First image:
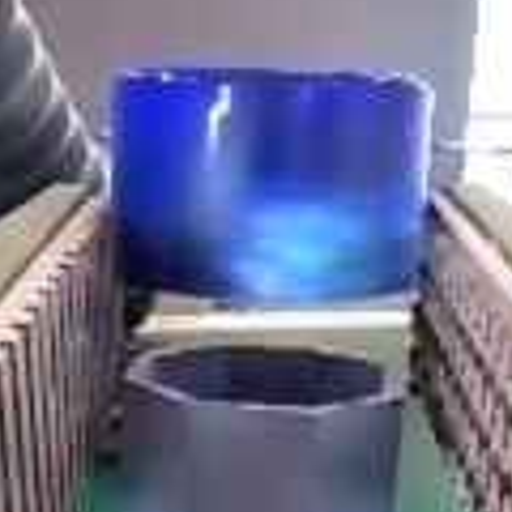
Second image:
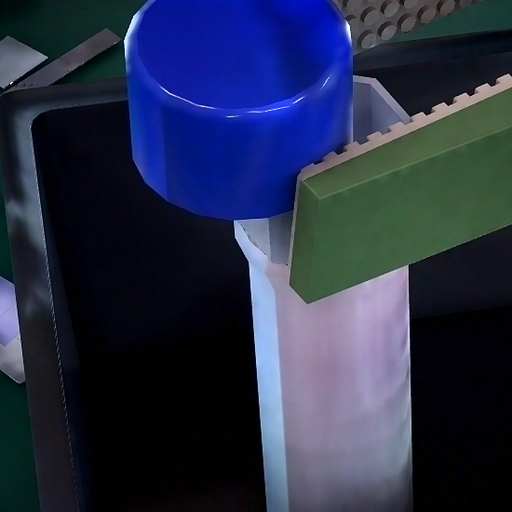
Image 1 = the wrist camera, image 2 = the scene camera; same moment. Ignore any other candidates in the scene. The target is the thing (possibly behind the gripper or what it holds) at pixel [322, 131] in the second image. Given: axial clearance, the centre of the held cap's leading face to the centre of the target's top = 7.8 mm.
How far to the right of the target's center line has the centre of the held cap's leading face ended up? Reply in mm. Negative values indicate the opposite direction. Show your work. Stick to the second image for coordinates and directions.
Leading end at (241,139), target at (322,131)
Gap along the axis ≈ 7.8 mm
Pushed straight on, it lands at (244,174)
Its miss has a component of 80.2 px to the left
Scale that way ≈ 6.36 px/mm
Offset = 80.2 / 6.36 = 12.6 mm
Answer: -12.6

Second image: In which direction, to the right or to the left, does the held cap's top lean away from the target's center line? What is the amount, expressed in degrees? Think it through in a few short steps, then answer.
Leading end at (241,139)
20 mm back along its center line: (238,45)
If it were straight, that would be at (235,45)
The difference has a component of 3.3 px to the right
At about 6.67 px/mm, that's 3.3 / 6.67 = 0.5 mm
Its top leans asin(0.5 / 20) = 1° that way, so its leading end points to the left
Answer: Right, 1 deg

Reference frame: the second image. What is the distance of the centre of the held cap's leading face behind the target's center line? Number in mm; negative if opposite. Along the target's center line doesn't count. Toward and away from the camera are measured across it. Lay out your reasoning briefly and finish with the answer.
The second image: leading end at (241,139), target at (322,131)
The first image: leading end at (263,273), target at (265,373)
Let g be the gap along the axis, d the offset away from the second image's camera, and s the offset to the right in the second image
s ≈ -12.6 mm
In the second image it looks -0.7 mm out along the axis: 0.71 g + 0.71 d + 0.01 s = -0.7
In the first image it looks 11.1 mm out along the axis: 0.97 g - 0.12 d - 0.2 s = 11.1
Solving: g = 7.8 mm, d = -8.6 mm
Answer: -8.6
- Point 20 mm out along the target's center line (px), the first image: (275,169)
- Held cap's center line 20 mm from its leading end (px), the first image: (270,88)
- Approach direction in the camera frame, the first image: [-0.04, 0.97, 0.24]
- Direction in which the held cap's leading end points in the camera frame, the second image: [-0.01, 0.67, 0.74]
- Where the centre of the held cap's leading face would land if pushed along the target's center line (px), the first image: (260,341)

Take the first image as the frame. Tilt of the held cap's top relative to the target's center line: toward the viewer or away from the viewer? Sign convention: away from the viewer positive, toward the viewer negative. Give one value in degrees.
-1
